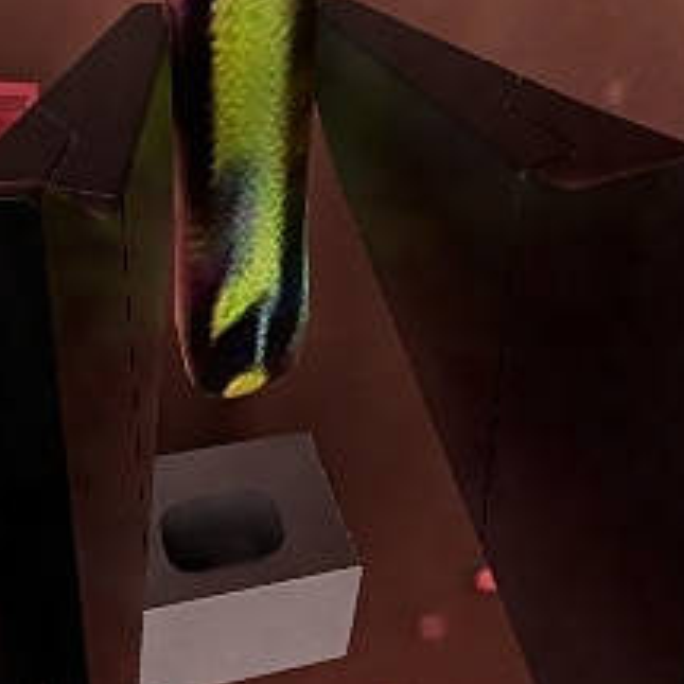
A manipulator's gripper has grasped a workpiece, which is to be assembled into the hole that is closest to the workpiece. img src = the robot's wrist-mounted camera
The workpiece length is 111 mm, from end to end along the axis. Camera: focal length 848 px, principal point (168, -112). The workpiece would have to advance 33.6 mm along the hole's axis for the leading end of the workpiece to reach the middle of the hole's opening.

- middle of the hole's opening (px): (222, 528)
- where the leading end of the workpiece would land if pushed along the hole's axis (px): (225, 530)
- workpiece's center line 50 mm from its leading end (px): (242, 134)
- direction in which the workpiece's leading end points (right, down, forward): [0.03, 0.90, 0.43]
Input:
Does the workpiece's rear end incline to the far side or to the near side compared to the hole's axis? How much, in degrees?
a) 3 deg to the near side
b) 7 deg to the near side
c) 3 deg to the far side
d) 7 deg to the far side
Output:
b
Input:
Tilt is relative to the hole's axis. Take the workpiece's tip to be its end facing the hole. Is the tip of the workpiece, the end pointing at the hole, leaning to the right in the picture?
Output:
Yes
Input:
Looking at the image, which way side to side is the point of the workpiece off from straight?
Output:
Right
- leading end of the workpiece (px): (241, 381)
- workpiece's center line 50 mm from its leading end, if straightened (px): (271, 108)
